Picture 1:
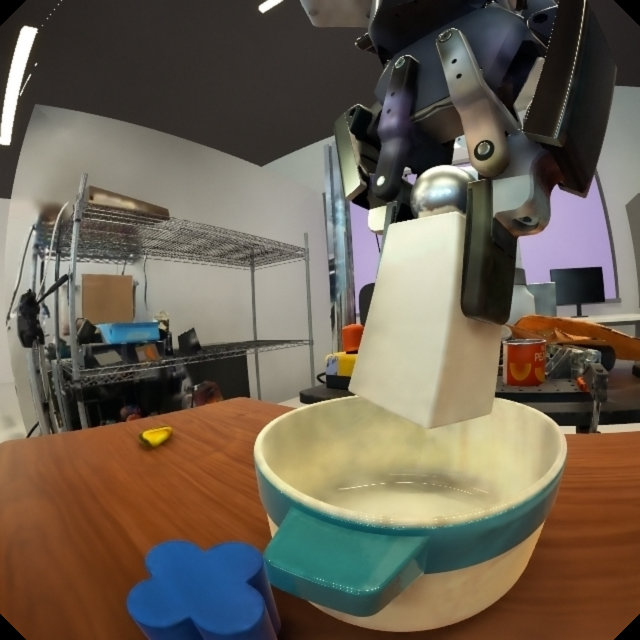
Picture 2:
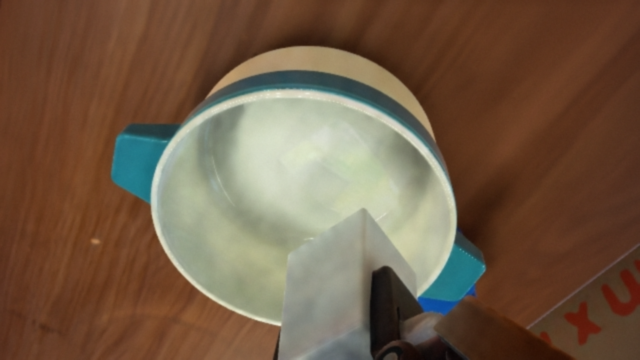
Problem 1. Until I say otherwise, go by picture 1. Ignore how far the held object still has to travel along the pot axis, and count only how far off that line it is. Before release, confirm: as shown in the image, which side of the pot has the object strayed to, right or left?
Right

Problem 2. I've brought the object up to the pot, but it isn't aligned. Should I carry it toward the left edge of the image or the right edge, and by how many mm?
The left edge, 4 mm

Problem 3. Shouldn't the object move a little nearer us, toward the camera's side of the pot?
No

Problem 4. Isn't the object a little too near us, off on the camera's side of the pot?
Yes

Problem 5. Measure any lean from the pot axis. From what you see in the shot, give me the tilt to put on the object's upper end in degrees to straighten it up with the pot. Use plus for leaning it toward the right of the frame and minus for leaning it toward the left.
-11°
